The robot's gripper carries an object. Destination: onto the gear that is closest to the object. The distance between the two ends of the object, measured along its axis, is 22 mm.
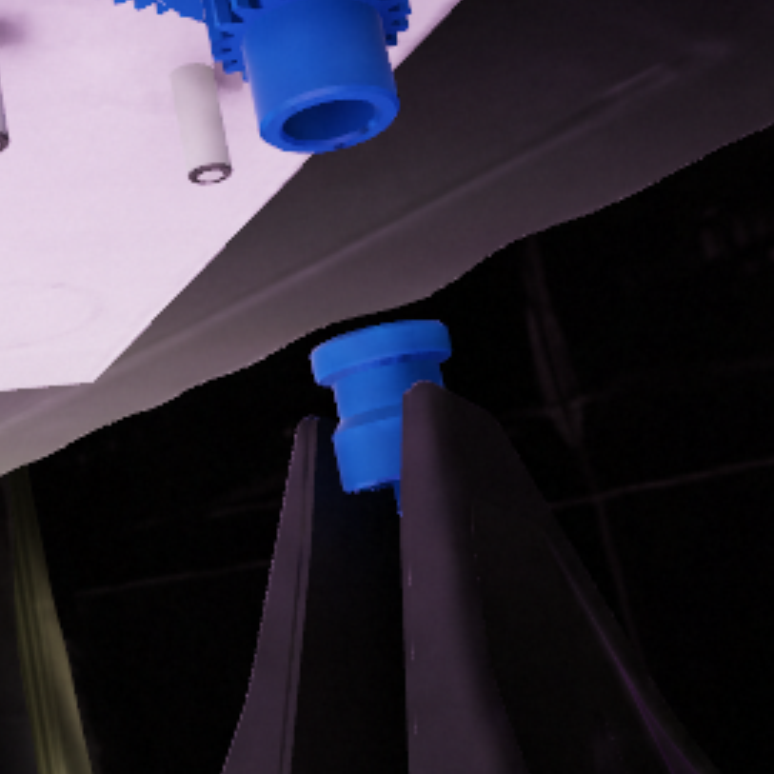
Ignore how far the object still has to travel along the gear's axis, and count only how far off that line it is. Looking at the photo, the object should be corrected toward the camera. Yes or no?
Yes

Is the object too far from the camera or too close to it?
Too far from the camera, by 1.7 mm.
